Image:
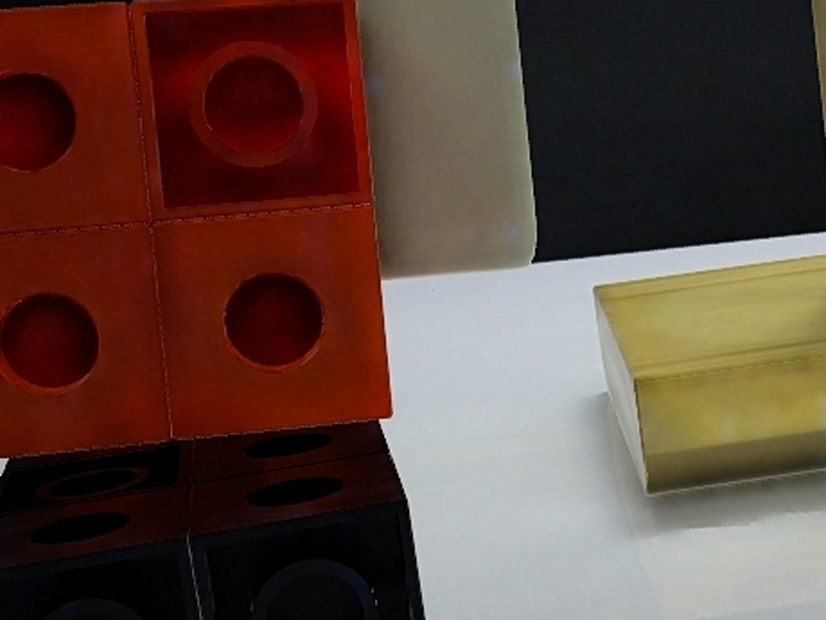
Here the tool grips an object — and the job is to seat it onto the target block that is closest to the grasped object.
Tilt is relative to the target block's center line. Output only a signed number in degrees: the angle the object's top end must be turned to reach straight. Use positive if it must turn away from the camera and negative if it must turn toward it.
-5.2

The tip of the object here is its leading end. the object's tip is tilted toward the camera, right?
yes

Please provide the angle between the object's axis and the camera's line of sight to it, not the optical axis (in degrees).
83.8

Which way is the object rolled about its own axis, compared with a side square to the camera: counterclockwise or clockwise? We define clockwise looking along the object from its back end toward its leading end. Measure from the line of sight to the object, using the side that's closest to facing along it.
clockwise

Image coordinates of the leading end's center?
(186, 404)

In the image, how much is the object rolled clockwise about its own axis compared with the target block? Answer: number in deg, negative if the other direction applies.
0.9

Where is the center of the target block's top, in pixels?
(191, 461)

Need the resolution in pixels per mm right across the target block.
10.3

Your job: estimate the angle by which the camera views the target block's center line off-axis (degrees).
77.0

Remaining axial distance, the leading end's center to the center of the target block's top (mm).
5 mm

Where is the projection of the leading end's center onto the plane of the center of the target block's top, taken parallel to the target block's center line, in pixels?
(194, 453)

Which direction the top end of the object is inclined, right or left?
It is inclined to the right.

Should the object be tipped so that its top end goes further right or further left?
left

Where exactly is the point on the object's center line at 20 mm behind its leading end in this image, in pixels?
(166, 206)

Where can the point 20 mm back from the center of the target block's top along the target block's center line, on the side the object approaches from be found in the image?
(158, 264)

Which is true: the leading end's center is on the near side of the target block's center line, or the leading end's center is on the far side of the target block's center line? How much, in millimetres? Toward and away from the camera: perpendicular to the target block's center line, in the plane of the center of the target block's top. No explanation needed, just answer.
3 mm to the far side

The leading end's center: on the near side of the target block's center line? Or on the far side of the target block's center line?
far side
